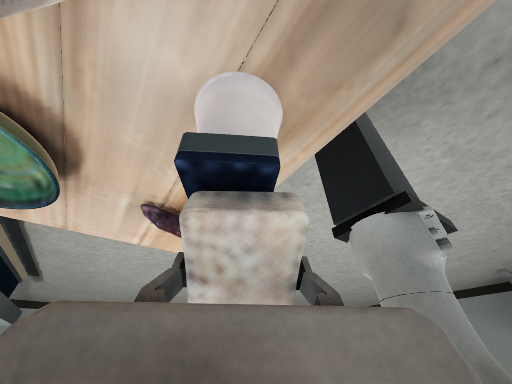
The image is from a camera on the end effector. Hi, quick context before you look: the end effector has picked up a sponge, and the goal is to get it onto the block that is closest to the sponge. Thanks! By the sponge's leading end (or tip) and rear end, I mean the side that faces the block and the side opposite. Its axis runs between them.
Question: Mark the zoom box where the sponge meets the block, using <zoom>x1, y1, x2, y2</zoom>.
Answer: <zoom>120, 110, 350, 340</zoom>
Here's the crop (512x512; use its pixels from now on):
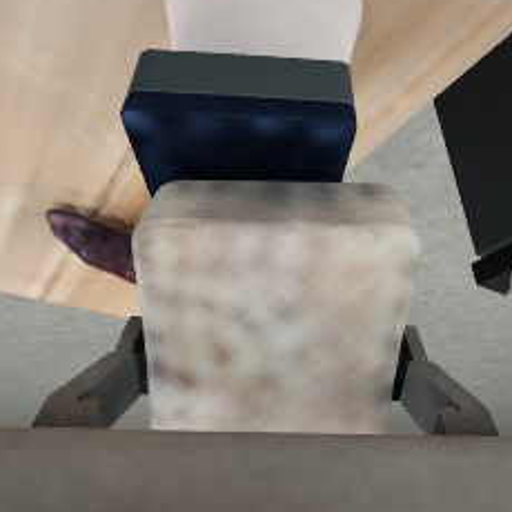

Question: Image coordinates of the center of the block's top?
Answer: (248, 242)

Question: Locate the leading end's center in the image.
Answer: (273, 332)

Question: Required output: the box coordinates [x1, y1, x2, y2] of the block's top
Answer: [116, 111, 360, 312]

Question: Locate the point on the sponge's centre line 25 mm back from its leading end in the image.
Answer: (271, 393)

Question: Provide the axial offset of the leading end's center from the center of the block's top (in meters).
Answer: 0.0295 m

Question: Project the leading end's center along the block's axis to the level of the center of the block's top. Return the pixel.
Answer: (275, 256)

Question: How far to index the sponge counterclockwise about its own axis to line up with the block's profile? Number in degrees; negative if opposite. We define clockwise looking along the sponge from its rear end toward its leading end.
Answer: 0.2

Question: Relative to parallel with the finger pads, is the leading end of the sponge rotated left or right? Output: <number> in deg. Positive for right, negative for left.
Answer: -0.3

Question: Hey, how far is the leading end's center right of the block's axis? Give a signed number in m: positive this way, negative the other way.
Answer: 0.0103

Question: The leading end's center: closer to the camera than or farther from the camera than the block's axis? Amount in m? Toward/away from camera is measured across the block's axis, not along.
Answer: farther, 0.0098 m

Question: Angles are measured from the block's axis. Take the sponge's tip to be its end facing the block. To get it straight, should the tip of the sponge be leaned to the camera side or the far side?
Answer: Lean it 26.6° to the camera side.
